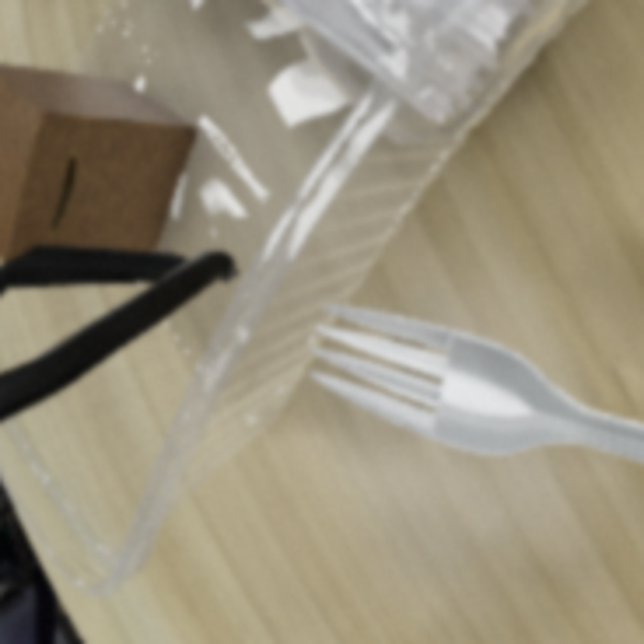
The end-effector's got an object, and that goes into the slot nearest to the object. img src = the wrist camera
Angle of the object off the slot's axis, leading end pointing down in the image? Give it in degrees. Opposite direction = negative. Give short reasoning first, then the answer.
Leading end at (314, 338)
50 mm back along its center line: (500, 401)
If it were straight, that would be at (477, 451)
The difference has a component of 54.2 px up in the image
At about 4.43 px/mm, that's 54.2 / 4.43 = 12.2 mm
Its tail end leans asin(12.2 / 50) = 14° that way, so its leading end points down in the image
So: +14
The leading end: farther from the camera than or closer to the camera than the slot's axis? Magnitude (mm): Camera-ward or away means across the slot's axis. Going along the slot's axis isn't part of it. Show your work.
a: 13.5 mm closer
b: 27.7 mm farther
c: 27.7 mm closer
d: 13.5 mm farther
Leading end at (314, 338), slot at (65, 194)
Gap along the axis ≈ 123.8 mm
Pushed straight in, it lands at (64, 147)
Its miss has a component of 28.9 px closer to the camera
Scale that way ≈ 2.14 px/mm
Offset = 28.9 / 2.14 = 13.5 mm
So: a
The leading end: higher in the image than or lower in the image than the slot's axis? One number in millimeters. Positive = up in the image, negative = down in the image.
+11.3
